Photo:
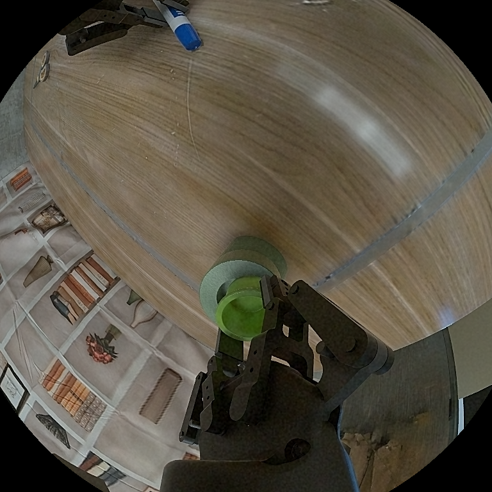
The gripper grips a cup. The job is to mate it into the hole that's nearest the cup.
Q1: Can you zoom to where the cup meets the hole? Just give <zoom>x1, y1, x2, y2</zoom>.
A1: <zoom>180, 250, 300, 370</zoom>
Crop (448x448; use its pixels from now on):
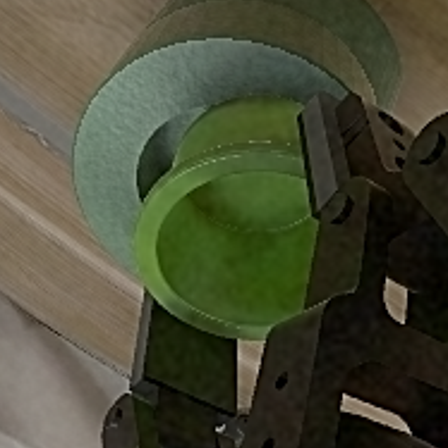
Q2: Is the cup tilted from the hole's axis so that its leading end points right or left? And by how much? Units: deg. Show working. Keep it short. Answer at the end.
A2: Leading end at (259, 166)
30 mm back along its center line: (259, 242)
If it were straight, that would be at (247, 233)
The difference has a component of 13.1 px right
At about 4.82 px/mm, that's 13.1 / 4.82 = 2.7 mm
Its tail end leans asin(2.7 / 30) = 5° that way, so its leading end points left
Answer: Left, 5°
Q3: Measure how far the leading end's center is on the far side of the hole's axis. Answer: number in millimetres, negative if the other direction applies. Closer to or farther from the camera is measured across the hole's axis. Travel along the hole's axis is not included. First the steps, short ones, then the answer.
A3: Leading end at (259, 166), hole at (226, 187)
Gap along the axis ≈ 4.8 mm
Pushed straight in, it lands at (260, 156)
Its miss has a component of 36.9 px towards the camera
Scale that way ≈ 3.4 px/mm
Offset = 36.9 / 3.4 = 10.9 mm
Answer: -10.9
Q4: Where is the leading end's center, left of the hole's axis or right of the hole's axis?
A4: Right
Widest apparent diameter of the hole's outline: 183 px
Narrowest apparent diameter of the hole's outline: 154 px
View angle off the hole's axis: 31°
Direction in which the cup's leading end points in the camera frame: [0.01, -0.32, 0.95]
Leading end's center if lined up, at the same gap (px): (223, 197)
